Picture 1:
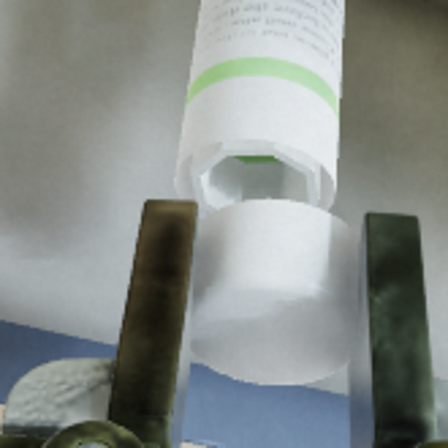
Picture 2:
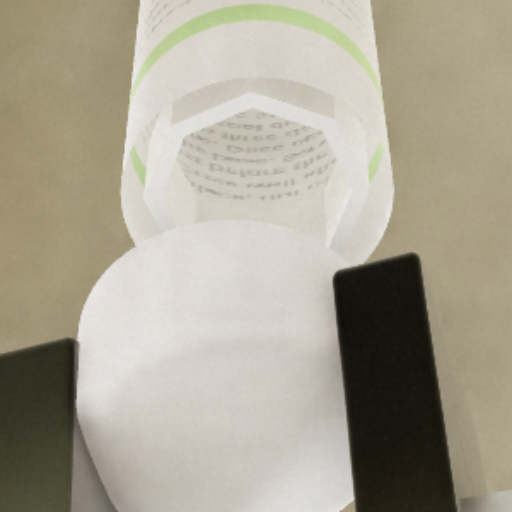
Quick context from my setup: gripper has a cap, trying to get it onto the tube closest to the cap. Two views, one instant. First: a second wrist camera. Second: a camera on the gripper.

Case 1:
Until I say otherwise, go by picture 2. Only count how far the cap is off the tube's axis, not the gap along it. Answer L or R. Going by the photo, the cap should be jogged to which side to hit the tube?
R
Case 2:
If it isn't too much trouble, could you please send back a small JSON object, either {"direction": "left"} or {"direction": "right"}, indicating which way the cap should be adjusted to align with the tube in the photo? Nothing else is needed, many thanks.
{"direction": "right"}
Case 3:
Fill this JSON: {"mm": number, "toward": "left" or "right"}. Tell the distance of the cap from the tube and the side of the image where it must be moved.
{"mm": 2.1, "toward": "right"}
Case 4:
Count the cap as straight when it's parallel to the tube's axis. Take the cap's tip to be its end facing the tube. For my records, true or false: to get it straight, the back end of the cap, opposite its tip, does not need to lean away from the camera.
True
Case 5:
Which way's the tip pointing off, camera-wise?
Toward the camera.
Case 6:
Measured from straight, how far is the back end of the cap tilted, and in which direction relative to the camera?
5°, away from the camera
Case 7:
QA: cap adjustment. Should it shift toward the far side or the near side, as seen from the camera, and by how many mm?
Near side, 5.5 mm
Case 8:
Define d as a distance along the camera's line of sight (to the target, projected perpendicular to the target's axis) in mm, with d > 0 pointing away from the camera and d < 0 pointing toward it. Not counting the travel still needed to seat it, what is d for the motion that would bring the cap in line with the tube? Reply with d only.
-5.5
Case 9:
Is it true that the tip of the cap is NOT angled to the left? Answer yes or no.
no
